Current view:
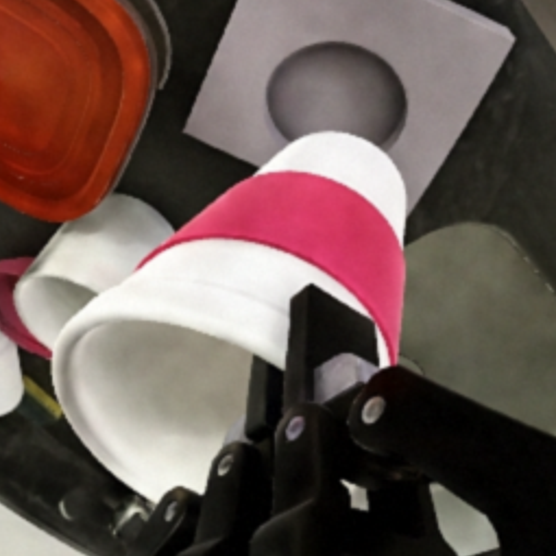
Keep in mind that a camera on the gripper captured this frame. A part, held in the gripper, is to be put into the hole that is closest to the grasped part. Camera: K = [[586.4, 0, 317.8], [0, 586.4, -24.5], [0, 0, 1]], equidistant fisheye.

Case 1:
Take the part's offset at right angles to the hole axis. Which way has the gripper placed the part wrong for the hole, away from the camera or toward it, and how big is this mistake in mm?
Away from the camera, 28.5 mm.
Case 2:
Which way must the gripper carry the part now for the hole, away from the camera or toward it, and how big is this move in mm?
Toward the camera, 28.5 mm.
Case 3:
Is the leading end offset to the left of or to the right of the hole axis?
right
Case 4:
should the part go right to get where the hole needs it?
no
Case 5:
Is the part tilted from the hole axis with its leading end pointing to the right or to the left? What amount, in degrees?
10° right
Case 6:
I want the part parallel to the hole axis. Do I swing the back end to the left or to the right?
right
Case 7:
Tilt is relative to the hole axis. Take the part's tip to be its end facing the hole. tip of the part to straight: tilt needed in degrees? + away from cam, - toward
-8°
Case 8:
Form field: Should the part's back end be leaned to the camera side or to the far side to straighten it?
The back end should be leaned 8° to the far side.
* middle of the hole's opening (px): x=334, y=109
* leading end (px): x=335, y=196
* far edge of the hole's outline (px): x=328, y=170
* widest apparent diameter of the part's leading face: 140 px
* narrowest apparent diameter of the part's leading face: 122 px
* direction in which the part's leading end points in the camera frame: [0.24, -0.06, 0.97]
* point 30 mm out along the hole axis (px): x=330, y=137
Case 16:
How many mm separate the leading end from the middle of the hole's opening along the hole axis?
Hard to tell from this far: probably 15 to 46 mm. A closer look would help.
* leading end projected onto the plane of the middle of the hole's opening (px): x=339, y=158
